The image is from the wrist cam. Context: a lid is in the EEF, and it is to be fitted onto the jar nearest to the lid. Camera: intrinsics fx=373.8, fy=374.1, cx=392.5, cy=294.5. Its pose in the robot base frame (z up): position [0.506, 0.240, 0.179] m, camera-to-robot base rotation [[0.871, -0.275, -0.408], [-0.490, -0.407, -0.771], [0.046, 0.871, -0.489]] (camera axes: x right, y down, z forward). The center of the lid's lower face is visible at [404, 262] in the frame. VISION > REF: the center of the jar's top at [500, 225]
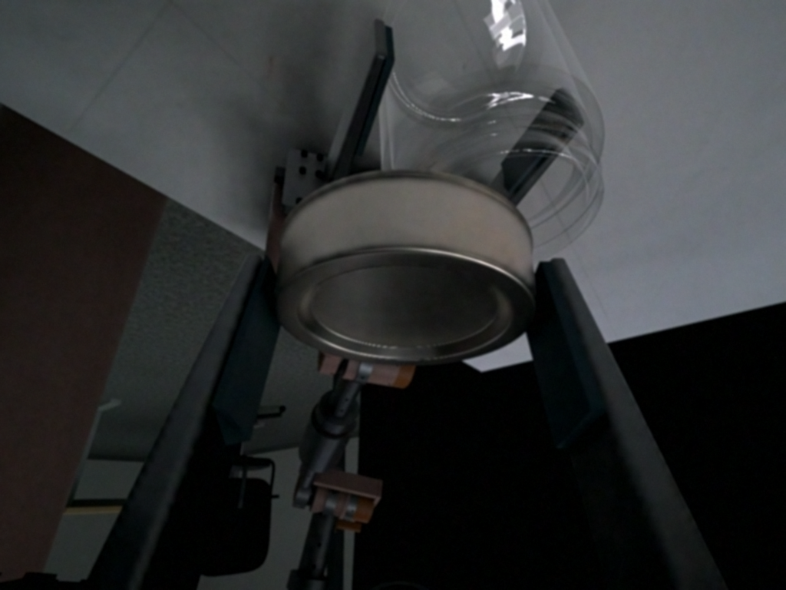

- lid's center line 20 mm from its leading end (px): [403, 322]
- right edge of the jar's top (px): [603, 207]
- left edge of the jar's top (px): [407, 242]
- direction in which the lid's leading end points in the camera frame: [0.03, -0.87, 0.49]
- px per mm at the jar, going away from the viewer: 1.9
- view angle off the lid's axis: 56°
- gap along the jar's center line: 12.9 mm
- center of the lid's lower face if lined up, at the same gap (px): [508, 258]
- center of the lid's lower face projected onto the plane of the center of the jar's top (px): [401, 229]
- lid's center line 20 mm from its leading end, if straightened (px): [408, 322]

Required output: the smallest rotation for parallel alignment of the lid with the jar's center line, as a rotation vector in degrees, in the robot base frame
[2, 4, 0]

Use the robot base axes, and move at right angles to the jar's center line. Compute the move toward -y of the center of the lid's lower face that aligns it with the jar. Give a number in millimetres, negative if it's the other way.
15.7

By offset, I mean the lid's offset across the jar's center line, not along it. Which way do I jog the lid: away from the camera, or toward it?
away

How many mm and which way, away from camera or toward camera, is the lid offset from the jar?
7.4 mm toward the camera.

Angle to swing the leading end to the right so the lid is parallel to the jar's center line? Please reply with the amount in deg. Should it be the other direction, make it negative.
-4

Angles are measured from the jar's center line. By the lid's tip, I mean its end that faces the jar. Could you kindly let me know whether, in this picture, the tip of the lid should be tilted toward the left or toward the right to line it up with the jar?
The tip should be tilted toward the left.

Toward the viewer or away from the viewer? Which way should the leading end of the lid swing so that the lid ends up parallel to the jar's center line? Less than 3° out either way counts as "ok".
ok

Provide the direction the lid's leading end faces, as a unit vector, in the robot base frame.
[0.06, -0.04, -1.00]

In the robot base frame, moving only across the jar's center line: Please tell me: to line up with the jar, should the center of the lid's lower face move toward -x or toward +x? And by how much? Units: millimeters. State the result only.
+x, 27.8 mm
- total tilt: 4°
